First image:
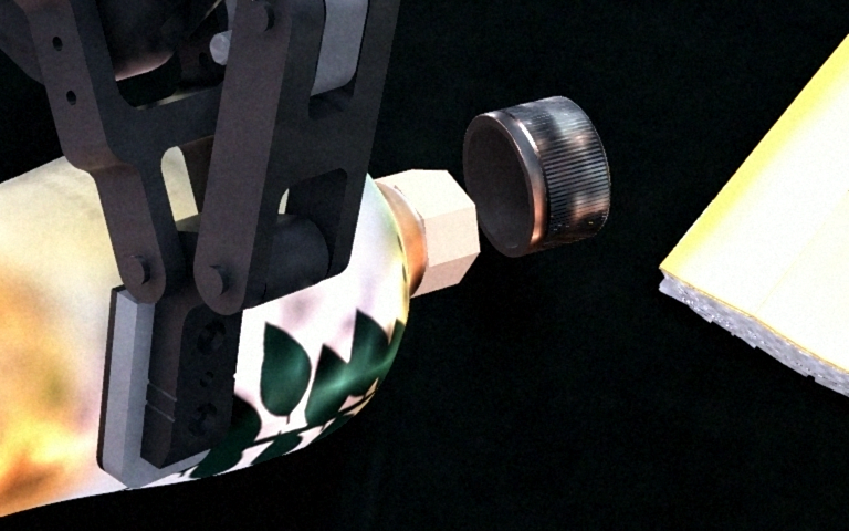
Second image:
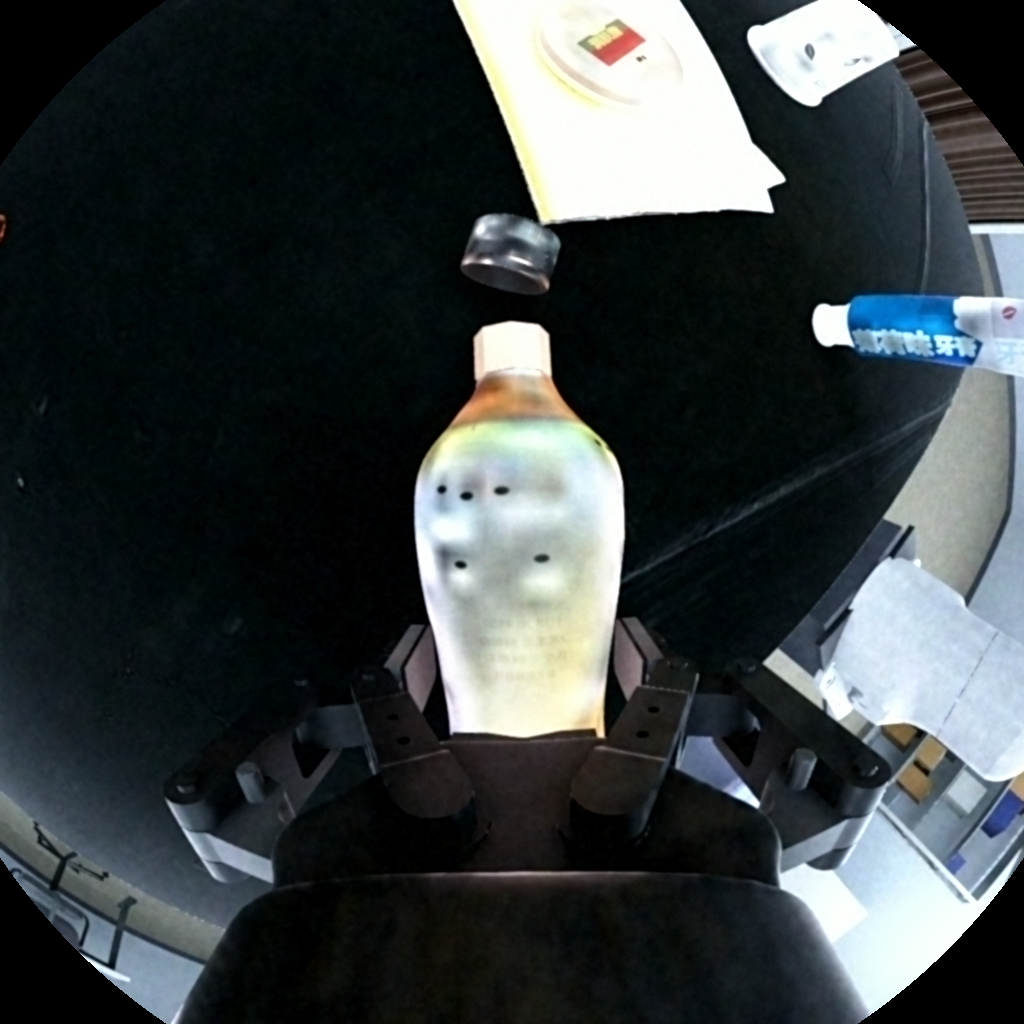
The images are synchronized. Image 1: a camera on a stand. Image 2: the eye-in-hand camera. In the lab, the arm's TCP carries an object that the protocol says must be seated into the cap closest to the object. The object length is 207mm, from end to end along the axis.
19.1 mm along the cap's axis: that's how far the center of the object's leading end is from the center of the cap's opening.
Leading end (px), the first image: [435, 226]
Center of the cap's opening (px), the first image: [498, 186]
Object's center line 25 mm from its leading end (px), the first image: [351, 251]
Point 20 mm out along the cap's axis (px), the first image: [414, 208]
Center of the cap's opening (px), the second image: [503, 279]
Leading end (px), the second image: [511, 335]
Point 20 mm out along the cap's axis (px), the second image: [488, 332]
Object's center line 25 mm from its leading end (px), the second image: [514, 405]
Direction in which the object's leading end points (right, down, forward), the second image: [-0.04, -1.00, -0.06]
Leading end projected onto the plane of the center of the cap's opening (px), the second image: [526, 284]
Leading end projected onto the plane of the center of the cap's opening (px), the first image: [516, 204]
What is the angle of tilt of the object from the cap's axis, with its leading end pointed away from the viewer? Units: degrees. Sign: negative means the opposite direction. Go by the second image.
14
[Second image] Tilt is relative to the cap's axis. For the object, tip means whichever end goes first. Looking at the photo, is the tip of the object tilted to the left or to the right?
To the left.
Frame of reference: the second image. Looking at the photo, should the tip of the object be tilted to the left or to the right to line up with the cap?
To the right.
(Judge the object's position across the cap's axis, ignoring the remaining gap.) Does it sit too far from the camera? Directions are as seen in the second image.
No.
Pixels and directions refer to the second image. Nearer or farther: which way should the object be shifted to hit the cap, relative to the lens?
Farther
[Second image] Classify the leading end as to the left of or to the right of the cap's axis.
Right
